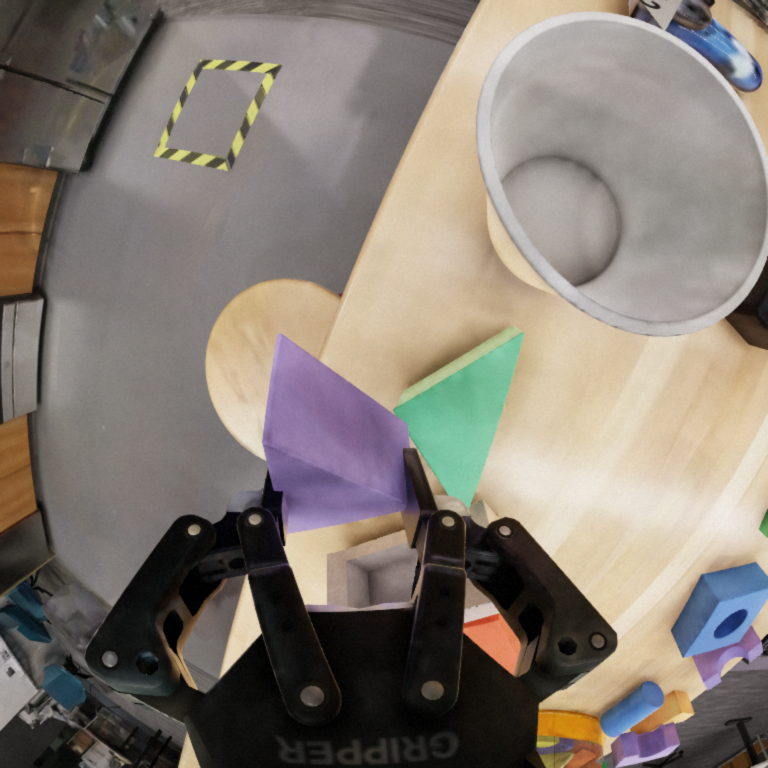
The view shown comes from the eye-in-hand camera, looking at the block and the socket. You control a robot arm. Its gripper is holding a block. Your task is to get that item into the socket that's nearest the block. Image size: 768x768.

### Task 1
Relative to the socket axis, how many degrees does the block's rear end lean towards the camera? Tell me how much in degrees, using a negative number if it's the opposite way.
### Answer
4.6
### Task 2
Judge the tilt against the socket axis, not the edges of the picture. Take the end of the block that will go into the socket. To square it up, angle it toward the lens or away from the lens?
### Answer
Toward the lens
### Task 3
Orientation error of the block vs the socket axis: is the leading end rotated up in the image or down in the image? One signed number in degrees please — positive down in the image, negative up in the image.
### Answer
-11.2
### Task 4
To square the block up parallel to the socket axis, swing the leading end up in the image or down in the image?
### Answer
Down
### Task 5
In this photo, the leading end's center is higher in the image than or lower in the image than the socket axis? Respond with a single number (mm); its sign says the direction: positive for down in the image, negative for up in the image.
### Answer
-24.8
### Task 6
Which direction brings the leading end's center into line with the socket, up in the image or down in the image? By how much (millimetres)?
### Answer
Down, 24.8 mm
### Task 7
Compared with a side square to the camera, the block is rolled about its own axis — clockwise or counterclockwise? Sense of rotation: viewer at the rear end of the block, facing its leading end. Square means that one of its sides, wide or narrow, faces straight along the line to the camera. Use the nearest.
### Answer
Counterclockwise
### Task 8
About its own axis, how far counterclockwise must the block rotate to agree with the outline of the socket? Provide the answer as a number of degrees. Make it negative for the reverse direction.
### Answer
9.1
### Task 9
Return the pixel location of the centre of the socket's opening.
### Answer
[398, 574]
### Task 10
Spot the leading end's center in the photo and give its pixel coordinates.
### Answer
[342, 484]
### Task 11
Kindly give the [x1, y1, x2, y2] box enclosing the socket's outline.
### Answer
[346, 526, 464, 616]
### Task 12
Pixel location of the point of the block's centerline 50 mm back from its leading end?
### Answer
[256, 448]
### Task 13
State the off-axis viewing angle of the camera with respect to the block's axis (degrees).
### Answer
43.9°
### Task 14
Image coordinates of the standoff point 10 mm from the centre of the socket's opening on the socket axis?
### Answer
[390, 570]
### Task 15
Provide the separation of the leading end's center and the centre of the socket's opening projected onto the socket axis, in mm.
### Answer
75.5 mm
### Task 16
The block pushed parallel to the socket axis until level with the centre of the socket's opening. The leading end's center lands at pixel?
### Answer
[419, 539]
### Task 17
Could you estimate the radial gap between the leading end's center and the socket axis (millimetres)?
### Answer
24.9 mm
